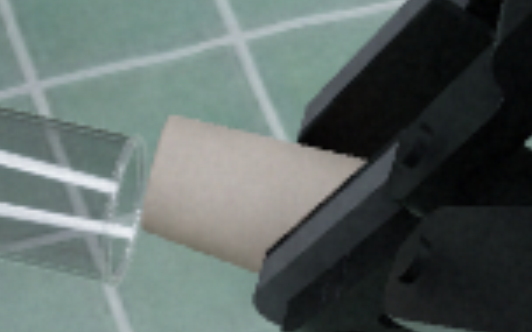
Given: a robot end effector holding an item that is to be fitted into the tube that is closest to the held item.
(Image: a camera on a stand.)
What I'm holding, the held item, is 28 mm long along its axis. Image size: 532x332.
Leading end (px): (154,172)
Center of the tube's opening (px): (129,213)
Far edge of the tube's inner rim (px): (141,214)
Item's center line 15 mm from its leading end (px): (262,205)
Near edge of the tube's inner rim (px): (116,211)
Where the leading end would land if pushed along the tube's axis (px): (142,169)
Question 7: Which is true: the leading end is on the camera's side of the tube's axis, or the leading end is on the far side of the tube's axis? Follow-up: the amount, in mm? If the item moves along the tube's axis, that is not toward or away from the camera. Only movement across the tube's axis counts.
Unclear from this view: somewhere between 4 mm to the camera's side and 7 mm to the far side. A closer look or another angle would help.
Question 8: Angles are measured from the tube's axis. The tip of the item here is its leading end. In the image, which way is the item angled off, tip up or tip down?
Tip up
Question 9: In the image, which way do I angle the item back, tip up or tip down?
Tip down
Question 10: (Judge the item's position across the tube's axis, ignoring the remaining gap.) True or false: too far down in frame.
False
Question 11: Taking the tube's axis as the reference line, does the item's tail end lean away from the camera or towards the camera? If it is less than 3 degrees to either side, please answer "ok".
Away
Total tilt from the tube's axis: 7.3 degrees
